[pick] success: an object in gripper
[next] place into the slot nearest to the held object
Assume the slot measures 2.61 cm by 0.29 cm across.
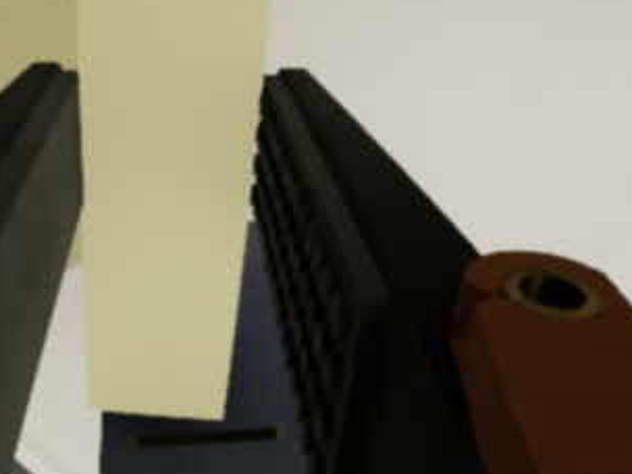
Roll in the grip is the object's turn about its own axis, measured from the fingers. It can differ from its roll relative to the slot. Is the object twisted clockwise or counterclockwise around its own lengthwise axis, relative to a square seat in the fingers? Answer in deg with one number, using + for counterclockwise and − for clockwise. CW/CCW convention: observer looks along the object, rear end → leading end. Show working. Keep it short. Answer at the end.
Across its leading end, its midline runs from (88,407) to (222,418)
Square in the fingers, that would run from (88,410) to (222,415)
So it's rolled about 3° clockwise
So: -3
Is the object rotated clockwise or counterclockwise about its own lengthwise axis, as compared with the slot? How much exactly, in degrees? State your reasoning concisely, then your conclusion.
Across its leading end, its midline runs from (88,407) to (222,418)
Matched to the slot, that would run from (88,412) to (222,413)
So it's rolled about 6° clockwise
So: clockwise, 6 degrees
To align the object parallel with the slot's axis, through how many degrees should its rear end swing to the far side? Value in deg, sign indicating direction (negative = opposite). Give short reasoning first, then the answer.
If it were straight, the object would be seen about 42° from end-on
It's seen about 42° from end-on
Its rear end leans 42 - 42 = 0°
So: 0
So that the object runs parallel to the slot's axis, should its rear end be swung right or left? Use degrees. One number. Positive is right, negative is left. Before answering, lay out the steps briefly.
Leading end at (155,413)
50 mm back along its center line: (165,178)
If it were straight, that would be at (134,179)
The difference has a component of 31.6 px right
At about 6.94 px/mm, that's 31.6 / 6.94 = 4.6 mm
Its rear end leans asin(4.6 / 50) = 5° that way, so its leading end points left
So: -5
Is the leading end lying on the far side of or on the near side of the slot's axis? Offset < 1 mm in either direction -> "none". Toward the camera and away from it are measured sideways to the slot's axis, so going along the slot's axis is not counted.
far side
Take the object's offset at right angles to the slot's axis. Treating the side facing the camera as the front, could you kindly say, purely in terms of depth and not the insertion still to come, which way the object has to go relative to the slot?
Toward the front
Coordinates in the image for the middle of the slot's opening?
(206,437)
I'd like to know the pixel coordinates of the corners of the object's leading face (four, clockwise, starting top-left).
(89,404), (222,415), (222,421), (88,410)
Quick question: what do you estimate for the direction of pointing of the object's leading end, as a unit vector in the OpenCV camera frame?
[-0.03, 0.84, 0.54]
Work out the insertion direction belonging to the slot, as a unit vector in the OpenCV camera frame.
[0.06, 0.84, 0.54]
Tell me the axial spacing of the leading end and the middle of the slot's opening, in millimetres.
5.3 mm
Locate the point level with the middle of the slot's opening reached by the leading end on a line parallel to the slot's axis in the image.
(157,431)
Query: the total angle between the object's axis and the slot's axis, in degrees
5 degrees
